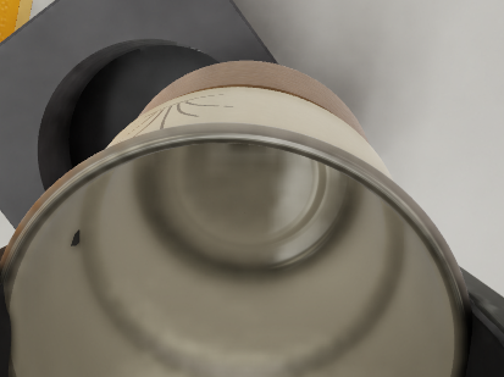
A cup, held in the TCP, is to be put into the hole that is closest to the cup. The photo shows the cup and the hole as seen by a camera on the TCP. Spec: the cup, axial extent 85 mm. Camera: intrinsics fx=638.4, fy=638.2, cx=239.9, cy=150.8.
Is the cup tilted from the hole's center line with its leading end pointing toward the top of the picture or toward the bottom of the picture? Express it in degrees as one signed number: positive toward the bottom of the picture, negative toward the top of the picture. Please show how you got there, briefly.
Leading end at (247, 175)
50 mm back along its center line: (238, 259)
If it were straight, that would be at (243, 210)
The difference has a component of 49.5 px toward the bottom of the picture
At about 4.66 px/mm, that's 49.5 / 4.66 = 10.6 mm
Its rear end leans asin(10.6 / 50) = 12° that way, so its leading end points toward the top of the picture
=> -12
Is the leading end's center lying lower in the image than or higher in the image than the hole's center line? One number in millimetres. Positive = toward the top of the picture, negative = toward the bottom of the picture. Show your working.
Leading end at (247, 175), hole at (150, 154)
Gap along the axis ≈ 17.2 mm
Pushed straight in, it lands at (248, 167)
Its miss has a component of 12.7 px toward the bottom of the picture
Scale that way ≈ 3.17 px/mm
Offset = 12.7 / 3.17 = 4.0 mm
=> -4.0
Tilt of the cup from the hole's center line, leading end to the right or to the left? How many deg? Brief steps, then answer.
Leading end at (247, 175)
50 mm back along its center line: (238, 259)
If it were straight, that would be at (243, 210)
The difference has a component of 4.7 px to the left
At about 4.76 px/mm, that's 4.7 / 4.76 = 1.0 mm
Its rear end leans asin(1.0 / 50) = 1° that way, so its leading end points to the right
=> 1° right
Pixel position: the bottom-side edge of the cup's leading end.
(248, 272)
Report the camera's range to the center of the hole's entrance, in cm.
20.2 cm
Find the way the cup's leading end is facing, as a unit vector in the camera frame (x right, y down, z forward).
[0.05, -0.32, 0.95]
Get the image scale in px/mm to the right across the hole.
3.2
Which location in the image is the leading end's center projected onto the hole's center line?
(140, 161)
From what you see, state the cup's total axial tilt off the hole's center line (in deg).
12
